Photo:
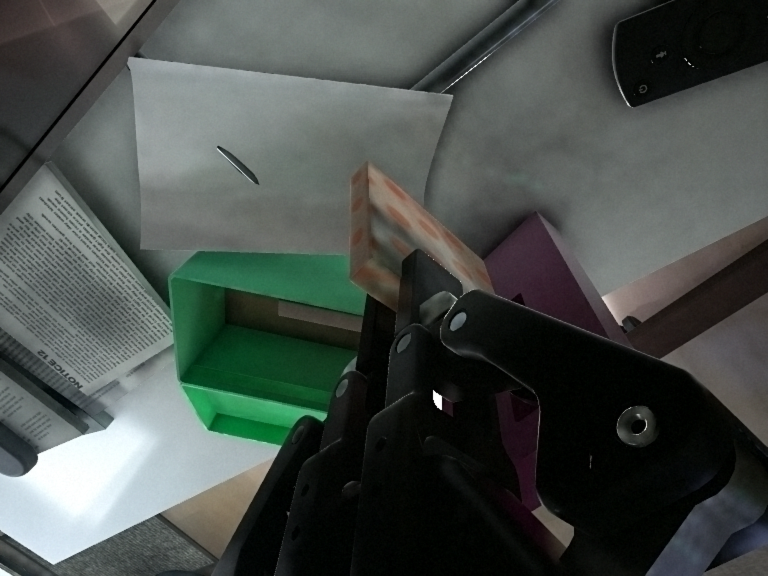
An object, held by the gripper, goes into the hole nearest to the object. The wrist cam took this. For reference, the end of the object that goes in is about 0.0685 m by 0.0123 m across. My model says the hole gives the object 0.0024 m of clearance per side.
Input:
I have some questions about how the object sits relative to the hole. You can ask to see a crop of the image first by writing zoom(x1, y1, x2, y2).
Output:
zoom(320, 110, 720, 510)
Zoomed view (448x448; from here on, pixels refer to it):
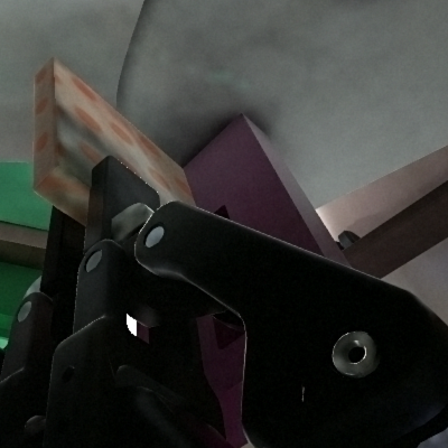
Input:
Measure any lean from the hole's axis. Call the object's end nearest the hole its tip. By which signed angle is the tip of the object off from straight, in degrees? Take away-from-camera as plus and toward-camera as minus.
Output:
+14°
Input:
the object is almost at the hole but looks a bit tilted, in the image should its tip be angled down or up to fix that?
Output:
its tip should be angled down.
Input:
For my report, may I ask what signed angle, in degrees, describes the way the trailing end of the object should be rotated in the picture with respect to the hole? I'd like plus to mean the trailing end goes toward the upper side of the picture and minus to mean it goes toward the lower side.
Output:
+3°
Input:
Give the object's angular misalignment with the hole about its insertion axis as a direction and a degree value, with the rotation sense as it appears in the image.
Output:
clockwise 4 deg
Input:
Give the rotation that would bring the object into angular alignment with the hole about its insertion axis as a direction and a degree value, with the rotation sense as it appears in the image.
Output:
anticlockwise 4 deg
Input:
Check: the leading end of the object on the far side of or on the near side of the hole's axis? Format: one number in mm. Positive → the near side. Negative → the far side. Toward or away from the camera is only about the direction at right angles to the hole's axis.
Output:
-14
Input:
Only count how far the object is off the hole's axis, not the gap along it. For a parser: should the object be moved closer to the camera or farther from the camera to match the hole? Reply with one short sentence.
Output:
It should be moved closer to the camera.
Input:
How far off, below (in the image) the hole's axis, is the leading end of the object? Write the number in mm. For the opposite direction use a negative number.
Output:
-3
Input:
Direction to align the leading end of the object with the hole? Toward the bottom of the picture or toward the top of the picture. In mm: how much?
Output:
down, 3 mm
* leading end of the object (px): (191, 231)
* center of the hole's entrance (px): (222, 266)
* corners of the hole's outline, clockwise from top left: (194, 229), (224, 203), (263, 320), (219, 351)
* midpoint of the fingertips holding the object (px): (105, 200)
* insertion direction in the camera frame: [0.77, 0.60, 0.22]
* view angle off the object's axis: 51°
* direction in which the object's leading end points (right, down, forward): [0.75, 0.49, 0.45]
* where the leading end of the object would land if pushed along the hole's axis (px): (212, 249)
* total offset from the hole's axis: 14 mm
